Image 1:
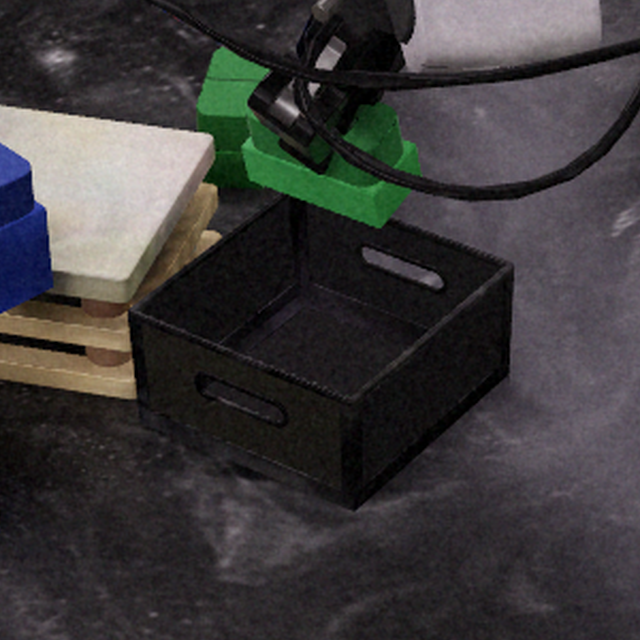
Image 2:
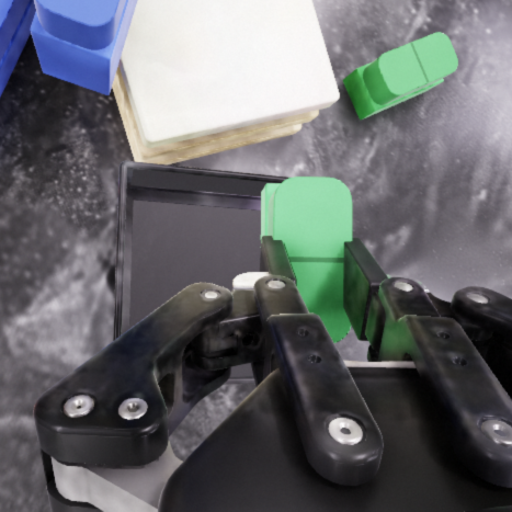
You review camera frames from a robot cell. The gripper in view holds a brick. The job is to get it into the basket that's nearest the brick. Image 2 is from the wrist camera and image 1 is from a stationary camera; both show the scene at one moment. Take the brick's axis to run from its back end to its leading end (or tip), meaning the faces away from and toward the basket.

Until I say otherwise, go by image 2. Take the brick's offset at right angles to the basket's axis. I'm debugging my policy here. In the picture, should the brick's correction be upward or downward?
Downward
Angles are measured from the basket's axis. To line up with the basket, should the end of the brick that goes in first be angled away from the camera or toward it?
toward
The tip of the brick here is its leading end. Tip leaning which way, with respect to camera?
Away from the camera.
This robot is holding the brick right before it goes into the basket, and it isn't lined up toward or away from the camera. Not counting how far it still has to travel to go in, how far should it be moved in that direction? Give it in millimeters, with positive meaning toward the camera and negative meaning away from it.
+20.7 mm
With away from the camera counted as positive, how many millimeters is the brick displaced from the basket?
20.7 mm
